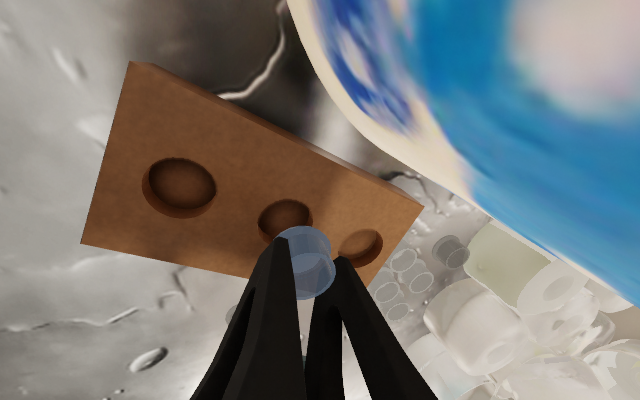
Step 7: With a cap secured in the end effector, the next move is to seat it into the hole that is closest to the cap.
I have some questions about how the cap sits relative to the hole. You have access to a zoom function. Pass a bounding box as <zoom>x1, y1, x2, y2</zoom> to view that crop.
<zoom>240, 150, 380, 290</zoom>
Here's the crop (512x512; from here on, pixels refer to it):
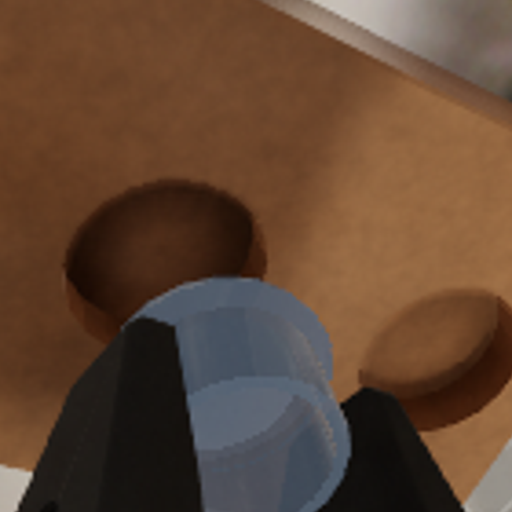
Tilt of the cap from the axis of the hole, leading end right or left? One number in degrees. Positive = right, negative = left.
1
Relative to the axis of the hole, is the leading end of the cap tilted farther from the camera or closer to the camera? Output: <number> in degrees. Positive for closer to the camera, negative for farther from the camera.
0
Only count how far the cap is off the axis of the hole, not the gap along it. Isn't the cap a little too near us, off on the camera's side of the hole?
Yes
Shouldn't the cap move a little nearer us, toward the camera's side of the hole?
No
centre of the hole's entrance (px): (167, 271)
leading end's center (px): (216, 372)
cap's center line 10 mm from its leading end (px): (236, 442)
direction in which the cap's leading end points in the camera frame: [-0.25, -0.44, 0.87]
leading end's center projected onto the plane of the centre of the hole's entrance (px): (176, 246)
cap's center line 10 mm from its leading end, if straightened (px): (238, 442)
